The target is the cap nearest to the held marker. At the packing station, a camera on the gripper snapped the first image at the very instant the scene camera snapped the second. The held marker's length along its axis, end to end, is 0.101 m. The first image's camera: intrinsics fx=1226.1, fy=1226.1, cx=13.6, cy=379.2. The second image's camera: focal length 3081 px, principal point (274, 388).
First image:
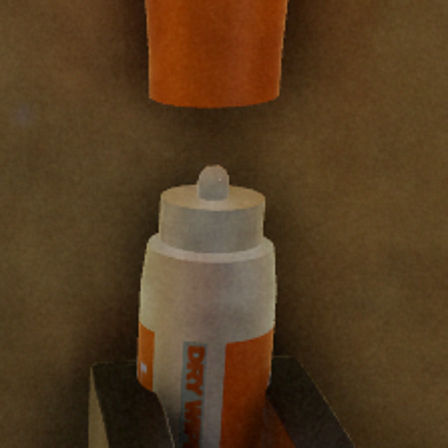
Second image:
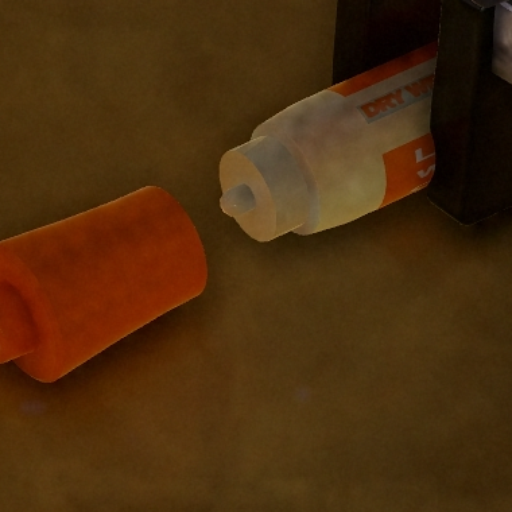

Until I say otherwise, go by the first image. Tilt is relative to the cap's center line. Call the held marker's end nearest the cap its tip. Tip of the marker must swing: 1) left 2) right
1
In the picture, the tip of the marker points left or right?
right
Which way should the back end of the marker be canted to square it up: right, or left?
It should be canted right.
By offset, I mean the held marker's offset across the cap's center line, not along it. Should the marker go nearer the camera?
No
